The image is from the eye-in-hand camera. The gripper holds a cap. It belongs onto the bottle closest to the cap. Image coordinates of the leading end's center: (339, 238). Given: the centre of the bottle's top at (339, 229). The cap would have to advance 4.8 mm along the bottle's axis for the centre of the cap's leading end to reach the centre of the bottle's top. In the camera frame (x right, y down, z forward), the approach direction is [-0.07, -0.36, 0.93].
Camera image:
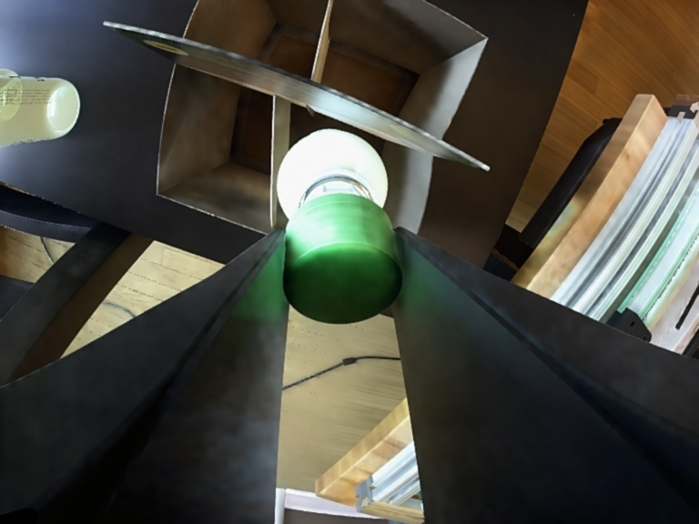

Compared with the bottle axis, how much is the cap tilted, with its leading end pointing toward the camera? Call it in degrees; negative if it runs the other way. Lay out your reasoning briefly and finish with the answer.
Leading end at (339, 238)
10 mm back along its center line: (341, 267)
If it were straight, that would be at (341, 252)
The difference has a component of 16.0 px away from the camera
At about 4.36 px/mm, that's 16.0 / 4.36 = 3.7 mm
Its back end leans asin(3.7 / 10) = 22° that way, so its leading end points toward the camera
=> 22
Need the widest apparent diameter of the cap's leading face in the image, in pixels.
107 px
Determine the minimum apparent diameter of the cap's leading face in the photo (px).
83 px
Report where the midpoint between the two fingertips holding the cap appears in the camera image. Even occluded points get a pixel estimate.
(334, 239)
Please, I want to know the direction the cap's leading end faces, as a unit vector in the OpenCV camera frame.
[-0.08, -0.68, 0.73]
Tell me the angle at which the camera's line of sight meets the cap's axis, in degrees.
39°
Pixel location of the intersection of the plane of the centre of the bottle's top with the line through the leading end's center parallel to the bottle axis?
(338, 232)
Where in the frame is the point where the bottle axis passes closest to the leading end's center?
(339, 235)
